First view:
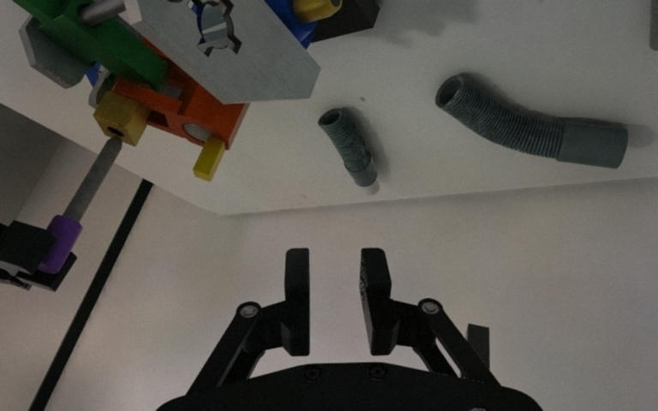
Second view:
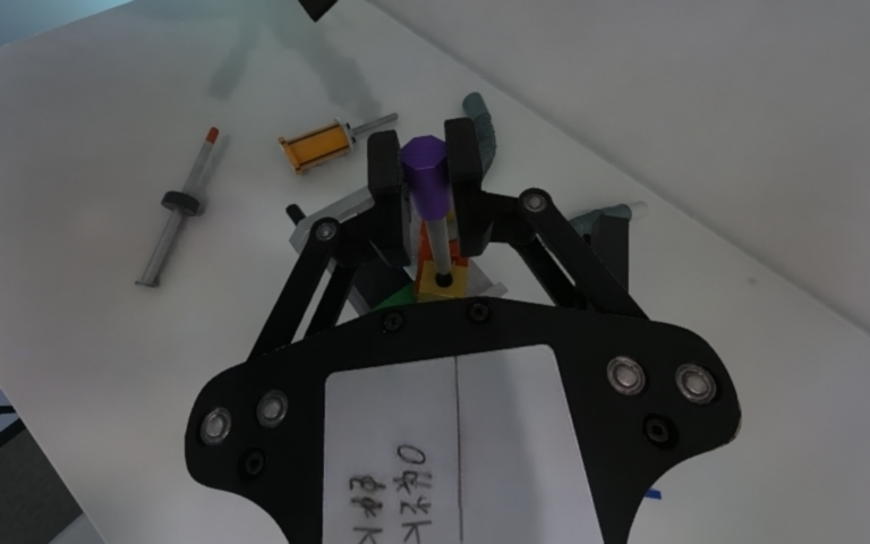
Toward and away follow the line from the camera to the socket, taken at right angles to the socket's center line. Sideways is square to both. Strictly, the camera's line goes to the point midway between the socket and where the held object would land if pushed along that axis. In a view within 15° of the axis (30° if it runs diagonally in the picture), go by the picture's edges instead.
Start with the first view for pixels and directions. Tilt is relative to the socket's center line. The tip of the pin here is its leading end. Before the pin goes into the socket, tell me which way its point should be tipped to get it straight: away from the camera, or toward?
Toward
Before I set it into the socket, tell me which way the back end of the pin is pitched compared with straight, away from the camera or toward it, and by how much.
Toward the camera by 12°
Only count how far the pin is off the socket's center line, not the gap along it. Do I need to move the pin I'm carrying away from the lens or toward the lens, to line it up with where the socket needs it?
I need to move it away from the lens.
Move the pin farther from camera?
Yes
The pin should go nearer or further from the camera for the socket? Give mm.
Further, 2 mm.
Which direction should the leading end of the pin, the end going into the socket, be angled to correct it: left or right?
left
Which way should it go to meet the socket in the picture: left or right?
Left
